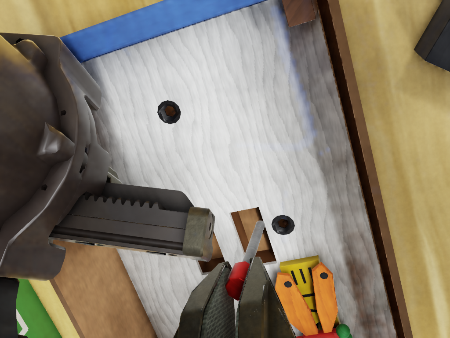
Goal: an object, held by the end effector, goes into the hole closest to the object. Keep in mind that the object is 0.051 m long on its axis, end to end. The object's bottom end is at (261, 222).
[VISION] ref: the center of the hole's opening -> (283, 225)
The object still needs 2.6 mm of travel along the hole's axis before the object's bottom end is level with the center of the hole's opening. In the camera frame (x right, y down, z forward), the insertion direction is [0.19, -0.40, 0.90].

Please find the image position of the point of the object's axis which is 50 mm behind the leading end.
(238, 288)
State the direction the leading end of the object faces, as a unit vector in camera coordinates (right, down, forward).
[0.23, -0.34, 0.91]
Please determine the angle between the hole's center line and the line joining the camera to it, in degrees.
31°
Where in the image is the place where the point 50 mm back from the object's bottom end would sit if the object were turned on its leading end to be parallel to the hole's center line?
(243, 296)
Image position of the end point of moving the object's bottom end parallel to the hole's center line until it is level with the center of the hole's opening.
(262, 219)
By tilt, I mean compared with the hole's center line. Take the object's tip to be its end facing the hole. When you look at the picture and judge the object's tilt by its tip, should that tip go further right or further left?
The tip should go further left.
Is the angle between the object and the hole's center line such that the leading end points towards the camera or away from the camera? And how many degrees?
away, 3°
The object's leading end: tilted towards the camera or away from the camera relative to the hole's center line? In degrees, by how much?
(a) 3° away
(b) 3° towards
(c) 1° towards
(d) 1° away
a
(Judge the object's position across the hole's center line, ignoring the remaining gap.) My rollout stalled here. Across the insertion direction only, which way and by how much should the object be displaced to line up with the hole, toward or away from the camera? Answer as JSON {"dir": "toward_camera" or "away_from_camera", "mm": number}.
{"dir": "away_from_camera", "mm": 1}
